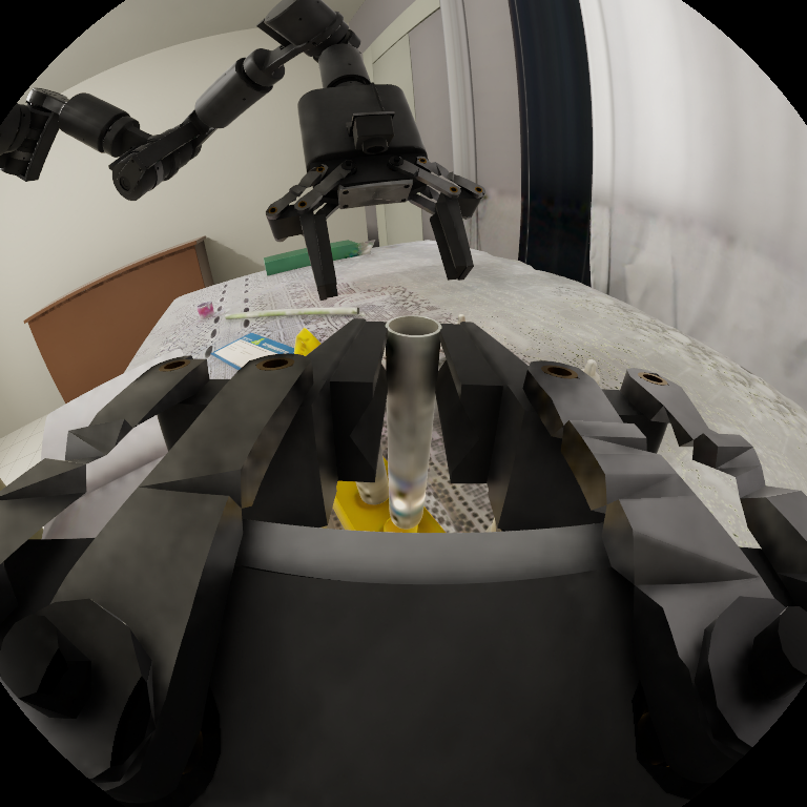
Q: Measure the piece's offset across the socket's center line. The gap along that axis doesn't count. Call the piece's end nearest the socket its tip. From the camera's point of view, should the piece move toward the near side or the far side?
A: Toward the near side.
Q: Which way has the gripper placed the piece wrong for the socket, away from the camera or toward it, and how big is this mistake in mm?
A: Away from the camera, 2.1 mm.
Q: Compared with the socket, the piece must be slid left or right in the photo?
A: Left
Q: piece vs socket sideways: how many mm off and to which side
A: 3.0 mm, right
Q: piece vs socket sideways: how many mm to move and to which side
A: 3.0 mm, left
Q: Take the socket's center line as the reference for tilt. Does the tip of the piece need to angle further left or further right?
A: Further right
